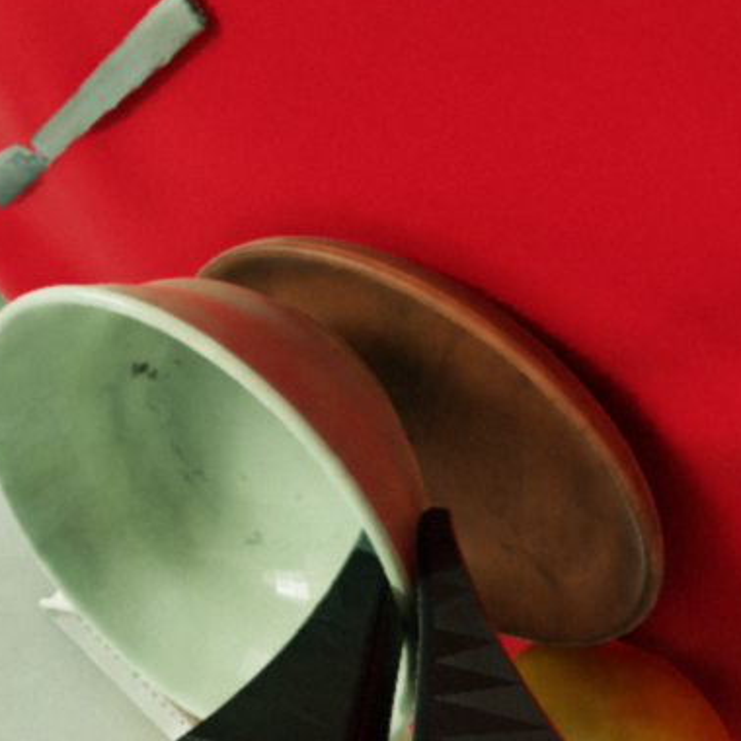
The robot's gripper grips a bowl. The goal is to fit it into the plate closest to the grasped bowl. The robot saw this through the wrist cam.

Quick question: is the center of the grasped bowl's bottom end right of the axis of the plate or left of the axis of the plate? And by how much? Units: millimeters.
Left, 29 mm
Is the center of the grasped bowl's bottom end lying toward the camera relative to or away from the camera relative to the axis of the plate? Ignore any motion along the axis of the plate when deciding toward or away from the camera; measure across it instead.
Toward
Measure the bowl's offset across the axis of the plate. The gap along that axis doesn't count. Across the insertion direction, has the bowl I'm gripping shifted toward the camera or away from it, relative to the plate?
It has shifted toward the camera.
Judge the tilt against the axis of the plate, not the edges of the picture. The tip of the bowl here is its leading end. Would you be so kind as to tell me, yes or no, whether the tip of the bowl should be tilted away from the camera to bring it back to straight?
No
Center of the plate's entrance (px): [373, 461]
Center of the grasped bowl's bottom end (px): [272, 424]
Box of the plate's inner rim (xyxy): [189, 258, 641, 638]
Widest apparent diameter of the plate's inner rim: 534 px
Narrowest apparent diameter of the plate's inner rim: 248 px
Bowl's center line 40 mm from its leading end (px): [182, 516]
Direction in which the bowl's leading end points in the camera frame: [0.54, -0.41, 0.73]
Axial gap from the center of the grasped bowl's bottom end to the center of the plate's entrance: 13 mm
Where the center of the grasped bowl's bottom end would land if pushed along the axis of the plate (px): [299, 392]
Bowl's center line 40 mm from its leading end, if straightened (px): [176, 534]
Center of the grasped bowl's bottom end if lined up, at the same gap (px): [348, 496]
